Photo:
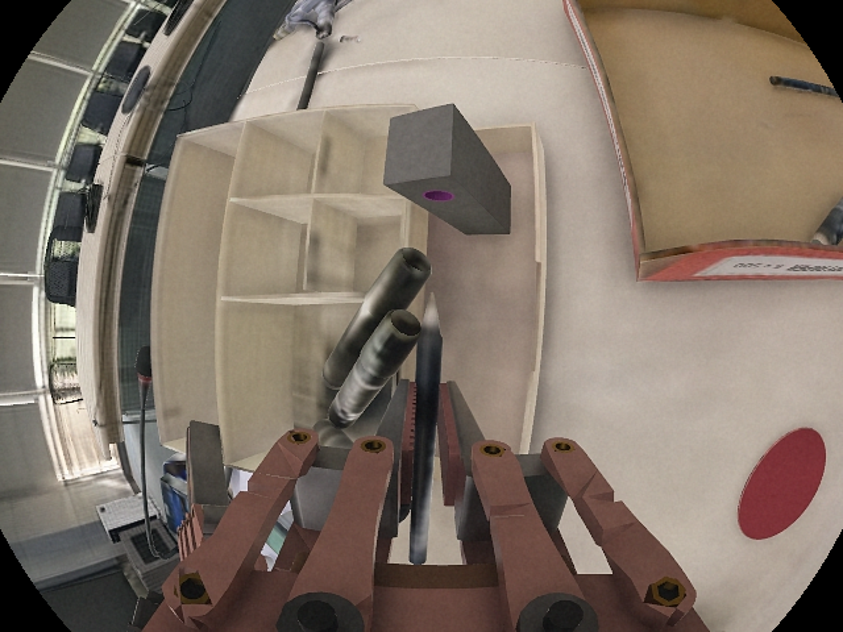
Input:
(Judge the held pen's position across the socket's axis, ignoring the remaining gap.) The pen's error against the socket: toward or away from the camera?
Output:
Away

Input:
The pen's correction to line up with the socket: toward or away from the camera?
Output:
Toward
